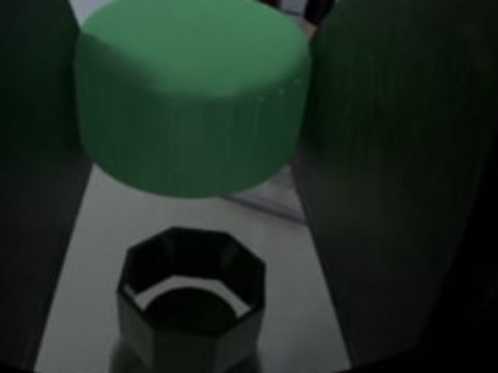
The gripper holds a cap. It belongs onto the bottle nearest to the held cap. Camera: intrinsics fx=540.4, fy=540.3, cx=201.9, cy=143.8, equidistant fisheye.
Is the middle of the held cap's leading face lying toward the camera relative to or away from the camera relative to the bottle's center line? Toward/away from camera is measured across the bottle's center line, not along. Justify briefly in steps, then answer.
Leading end at [188, 125], bottle at [193, 277]
Gap along the axis ≈ 33.3 mm
Pushed straight on, it lands at [181, 263]
Its miss has a component of 12.4 px away from the camera
Scale that way ≈ 3.56 px/mm
Offset = 12.4 / 3.56 = 3.5 mm
=> away
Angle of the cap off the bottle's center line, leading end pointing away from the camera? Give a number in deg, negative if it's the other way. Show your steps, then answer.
If it were straight, the cap would be seen about 58° from end-on
It's seen about 54° from end-on
Its top leans 58 - 54 = 4° toward the camera, so its leading end points away from the camera
=> 4
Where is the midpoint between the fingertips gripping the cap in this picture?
[190, 64]
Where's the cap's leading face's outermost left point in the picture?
[80, 118]
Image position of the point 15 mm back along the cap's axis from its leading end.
[192, 46]
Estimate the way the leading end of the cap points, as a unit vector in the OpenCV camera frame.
[-0.06, 0.79, 0.61]
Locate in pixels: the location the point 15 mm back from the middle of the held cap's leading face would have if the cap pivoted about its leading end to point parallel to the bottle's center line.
[192, 42]
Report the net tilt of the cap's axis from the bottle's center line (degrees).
4°
